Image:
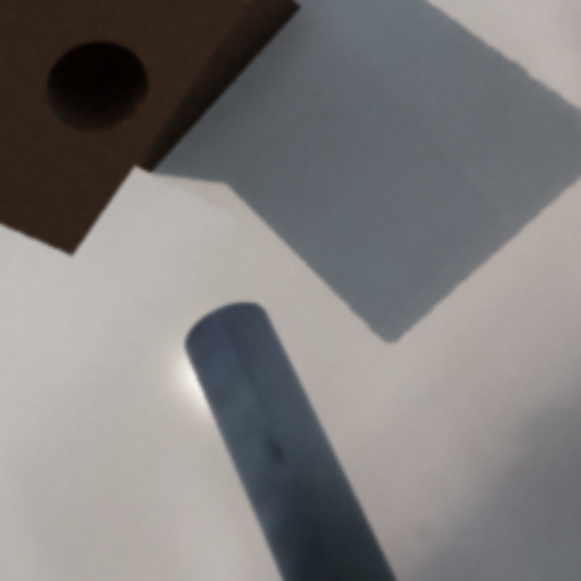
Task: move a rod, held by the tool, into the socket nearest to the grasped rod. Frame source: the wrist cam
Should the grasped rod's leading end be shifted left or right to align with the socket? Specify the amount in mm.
left, 6.7 mm
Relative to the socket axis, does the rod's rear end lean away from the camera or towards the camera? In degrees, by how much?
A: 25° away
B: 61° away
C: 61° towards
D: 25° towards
A
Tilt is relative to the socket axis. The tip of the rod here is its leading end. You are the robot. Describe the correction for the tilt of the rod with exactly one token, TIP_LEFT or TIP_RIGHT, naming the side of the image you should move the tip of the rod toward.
TIP_RIGHT
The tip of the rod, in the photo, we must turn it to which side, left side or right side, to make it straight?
right
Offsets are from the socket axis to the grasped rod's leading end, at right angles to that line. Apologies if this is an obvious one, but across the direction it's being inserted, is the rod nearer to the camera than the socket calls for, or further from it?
further
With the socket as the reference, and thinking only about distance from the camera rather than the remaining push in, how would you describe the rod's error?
Further from the camera than the target
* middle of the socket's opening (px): [97, 87]
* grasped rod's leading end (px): [222, 323]
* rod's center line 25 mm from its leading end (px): [317, 533]
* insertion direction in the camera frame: [-0.22, -0.40, 0.89]
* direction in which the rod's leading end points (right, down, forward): [-0.40, -0.70, 0.60]
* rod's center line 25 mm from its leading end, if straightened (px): [274, 488]
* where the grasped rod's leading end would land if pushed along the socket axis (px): [194, 234]
